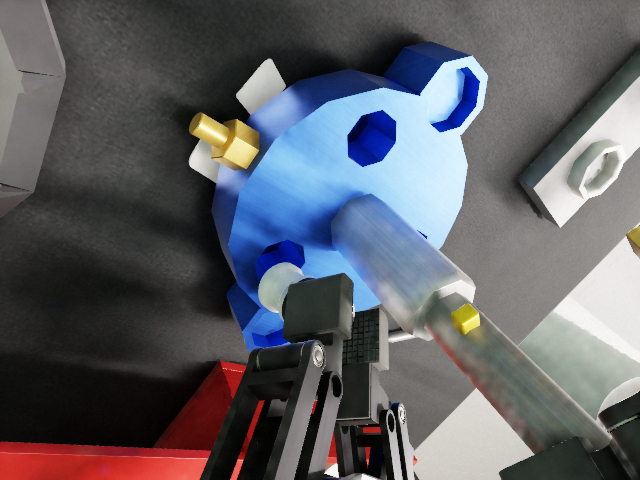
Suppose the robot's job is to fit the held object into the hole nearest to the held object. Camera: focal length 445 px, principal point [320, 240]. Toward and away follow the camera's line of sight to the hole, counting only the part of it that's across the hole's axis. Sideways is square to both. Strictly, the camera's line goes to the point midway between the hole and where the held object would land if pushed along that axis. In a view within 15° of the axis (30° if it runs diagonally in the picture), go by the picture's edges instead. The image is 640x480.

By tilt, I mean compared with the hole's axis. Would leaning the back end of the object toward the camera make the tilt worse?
Yes

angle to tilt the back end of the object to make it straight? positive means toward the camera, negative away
-4°

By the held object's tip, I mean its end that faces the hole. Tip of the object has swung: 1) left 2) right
1

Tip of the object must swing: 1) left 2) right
2

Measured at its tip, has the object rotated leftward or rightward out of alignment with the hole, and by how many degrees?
Leftward, 17°

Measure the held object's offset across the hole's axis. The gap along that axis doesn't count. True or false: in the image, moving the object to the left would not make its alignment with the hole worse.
False

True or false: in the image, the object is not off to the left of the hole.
False

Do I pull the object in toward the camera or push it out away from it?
Pull it in toward the camera, 3.6 mm.

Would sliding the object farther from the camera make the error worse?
Yes
